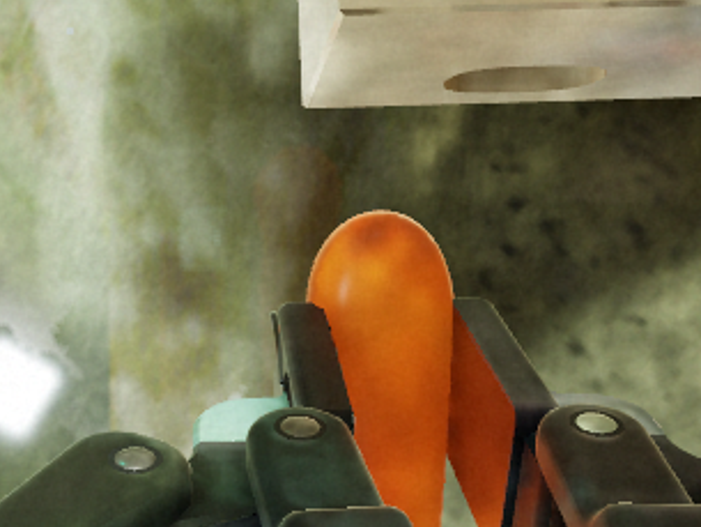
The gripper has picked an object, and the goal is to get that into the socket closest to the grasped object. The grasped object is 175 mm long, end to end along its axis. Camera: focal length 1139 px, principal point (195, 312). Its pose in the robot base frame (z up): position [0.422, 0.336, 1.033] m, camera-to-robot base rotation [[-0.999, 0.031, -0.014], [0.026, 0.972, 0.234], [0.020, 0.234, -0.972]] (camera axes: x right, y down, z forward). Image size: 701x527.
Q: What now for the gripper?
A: Tilt the object's tail end 5° to the near side, pivoting on its leading end. Move the object 21.2 mm right and 6.2 mm to the near side. Then slide it straight in.

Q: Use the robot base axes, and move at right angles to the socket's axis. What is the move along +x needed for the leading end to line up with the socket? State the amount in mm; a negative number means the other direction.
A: -19.1

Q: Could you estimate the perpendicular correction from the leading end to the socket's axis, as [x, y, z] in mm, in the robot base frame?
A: [-19.1, -3.4, 10.5]

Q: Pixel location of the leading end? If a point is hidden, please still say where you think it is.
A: (378, 210)

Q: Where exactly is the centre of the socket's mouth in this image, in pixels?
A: (524, 79)

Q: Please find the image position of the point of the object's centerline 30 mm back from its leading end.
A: (385, 414)

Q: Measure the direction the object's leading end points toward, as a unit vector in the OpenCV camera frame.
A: [-0.04, -1.00, -0.01]

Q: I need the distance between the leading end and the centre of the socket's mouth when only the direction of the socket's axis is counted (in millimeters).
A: 15.9 mm

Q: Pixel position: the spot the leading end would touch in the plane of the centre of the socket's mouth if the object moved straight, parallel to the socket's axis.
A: (373, 104)
